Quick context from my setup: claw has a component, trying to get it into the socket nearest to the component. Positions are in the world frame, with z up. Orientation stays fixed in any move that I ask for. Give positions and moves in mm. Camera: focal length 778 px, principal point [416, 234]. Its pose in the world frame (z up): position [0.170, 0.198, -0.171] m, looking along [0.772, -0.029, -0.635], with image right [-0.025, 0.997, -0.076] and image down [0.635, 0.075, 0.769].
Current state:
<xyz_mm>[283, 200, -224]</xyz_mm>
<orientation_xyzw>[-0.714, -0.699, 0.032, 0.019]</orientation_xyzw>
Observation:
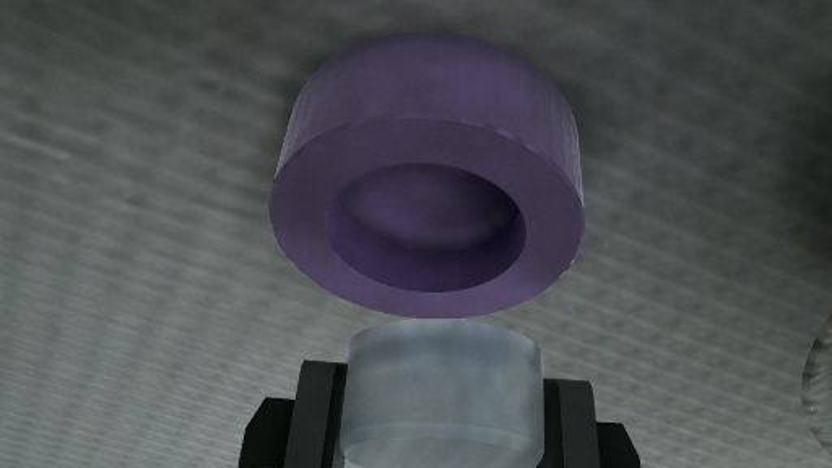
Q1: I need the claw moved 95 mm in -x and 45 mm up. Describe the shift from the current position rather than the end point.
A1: [-95, 0, 45]
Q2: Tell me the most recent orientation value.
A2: [-0.714, -0.699, 0.032, 0.019]
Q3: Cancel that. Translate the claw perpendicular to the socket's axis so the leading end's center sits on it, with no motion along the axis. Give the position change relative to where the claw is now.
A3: [-4, -5, 0]
